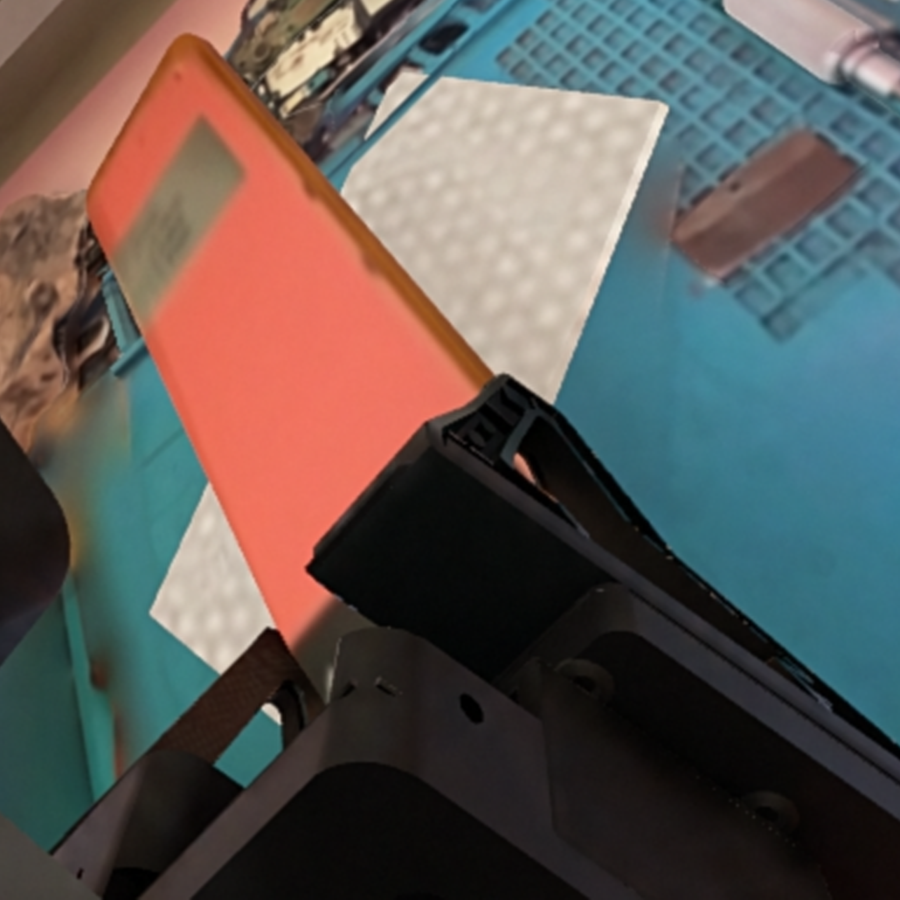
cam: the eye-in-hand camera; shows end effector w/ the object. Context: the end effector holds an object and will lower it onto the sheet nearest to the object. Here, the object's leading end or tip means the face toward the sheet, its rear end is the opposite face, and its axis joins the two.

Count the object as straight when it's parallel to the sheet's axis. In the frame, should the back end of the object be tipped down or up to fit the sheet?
up

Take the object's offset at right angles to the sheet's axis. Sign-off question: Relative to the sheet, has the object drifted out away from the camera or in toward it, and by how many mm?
In toward the camera, 8.5 mm

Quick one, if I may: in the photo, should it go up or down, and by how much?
Up, 8.3 mm

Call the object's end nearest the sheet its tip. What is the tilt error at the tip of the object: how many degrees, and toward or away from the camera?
5° away from the camera

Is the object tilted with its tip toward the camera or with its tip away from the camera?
It's tilted 5° with its tip away from the camera.
